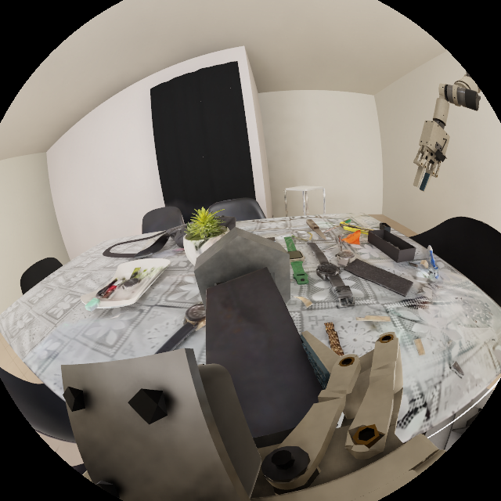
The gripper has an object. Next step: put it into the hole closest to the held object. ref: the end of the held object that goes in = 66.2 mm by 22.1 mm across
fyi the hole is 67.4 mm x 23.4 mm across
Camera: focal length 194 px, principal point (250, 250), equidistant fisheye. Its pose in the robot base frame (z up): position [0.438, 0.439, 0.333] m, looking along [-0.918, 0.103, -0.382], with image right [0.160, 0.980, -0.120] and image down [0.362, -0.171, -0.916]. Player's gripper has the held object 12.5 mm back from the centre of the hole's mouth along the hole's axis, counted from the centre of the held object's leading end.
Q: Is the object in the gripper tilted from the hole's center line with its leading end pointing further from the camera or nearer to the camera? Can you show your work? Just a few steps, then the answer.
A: If it were straight, the object would be seen about 32° from end-on
It's seen about 37° from end-on
Its tail end leans 37 - 32 = 5° further from the camera, so its leading end points nearer to the camera
Answer: nearer
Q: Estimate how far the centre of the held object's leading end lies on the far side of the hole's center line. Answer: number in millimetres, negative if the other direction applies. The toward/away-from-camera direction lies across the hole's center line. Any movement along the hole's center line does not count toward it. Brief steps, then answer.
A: Leading end at (239, 285), hole at (245, 287)
Gap along the axis ≈ 12.5 mm
Pushed straight in, it lands at (238, 279)
Its miss has a component of 8.8 px nearer to the camera
Scale that way ≈ 0.77 px/mm
Offset = 8.8 / 0.77 = 11.4 mm
Answer: -11.4
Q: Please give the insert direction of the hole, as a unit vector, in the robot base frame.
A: [-1.00, 0.00, 0.00]
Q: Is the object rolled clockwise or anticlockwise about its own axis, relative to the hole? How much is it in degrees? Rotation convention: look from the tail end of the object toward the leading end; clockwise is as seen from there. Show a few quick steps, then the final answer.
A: Across its leading end, its midline runs from (210, 295) to (269, 274)
Matched to the hole, that would run from (208, 290) to (270, 280)
So it's rolled about 13° anticlockwise
Answer: anticlockwise, 13°
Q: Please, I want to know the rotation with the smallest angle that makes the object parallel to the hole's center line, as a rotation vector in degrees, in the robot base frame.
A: [0, -5, 1]
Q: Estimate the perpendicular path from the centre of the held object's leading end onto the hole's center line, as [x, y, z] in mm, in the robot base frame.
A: [0.0, 7.0, -11.1]
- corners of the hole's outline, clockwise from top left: (214, 283), (274, 272), (275, 289), (218, 300)
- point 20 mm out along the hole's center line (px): (248, 297)
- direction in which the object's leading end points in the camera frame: [-0.16, -0.45, 0.88]
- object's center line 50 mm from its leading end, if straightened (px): (246, 317)
